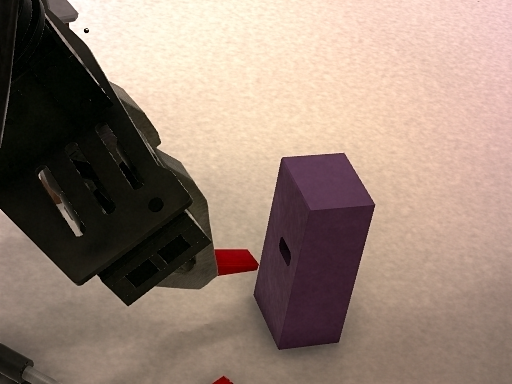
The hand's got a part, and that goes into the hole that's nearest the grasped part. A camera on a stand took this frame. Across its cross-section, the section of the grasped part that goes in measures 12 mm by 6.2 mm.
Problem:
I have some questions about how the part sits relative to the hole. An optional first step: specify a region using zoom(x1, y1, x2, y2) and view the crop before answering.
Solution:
zoom(170, 180, 290, 300)
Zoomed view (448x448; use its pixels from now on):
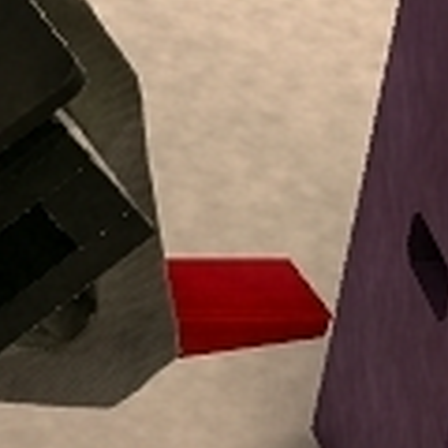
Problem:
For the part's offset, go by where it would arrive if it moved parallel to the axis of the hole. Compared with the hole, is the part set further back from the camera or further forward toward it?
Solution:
Further back
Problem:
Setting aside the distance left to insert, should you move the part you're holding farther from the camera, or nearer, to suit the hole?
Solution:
Nearer
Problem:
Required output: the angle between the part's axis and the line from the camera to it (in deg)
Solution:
55°
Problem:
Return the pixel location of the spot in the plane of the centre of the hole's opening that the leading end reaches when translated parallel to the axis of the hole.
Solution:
(410, 288)
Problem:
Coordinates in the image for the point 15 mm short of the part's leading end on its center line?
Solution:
(204, 306)
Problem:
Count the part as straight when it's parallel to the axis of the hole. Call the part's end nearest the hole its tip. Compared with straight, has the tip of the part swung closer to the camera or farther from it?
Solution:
farther
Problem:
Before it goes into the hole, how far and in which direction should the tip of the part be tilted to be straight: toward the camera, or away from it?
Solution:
16° toward the camera
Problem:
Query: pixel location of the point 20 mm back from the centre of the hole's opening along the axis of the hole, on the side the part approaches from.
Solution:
(267, 282)
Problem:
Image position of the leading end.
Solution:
(311, 297)
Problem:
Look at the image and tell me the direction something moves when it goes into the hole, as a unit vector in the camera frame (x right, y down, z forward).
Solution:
[0.94, -0.08, 0.34]
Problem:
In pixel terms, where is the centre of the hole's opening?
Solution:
(429, 266)
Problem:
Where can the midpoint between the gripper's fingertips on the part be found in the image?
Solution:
(91, 304)
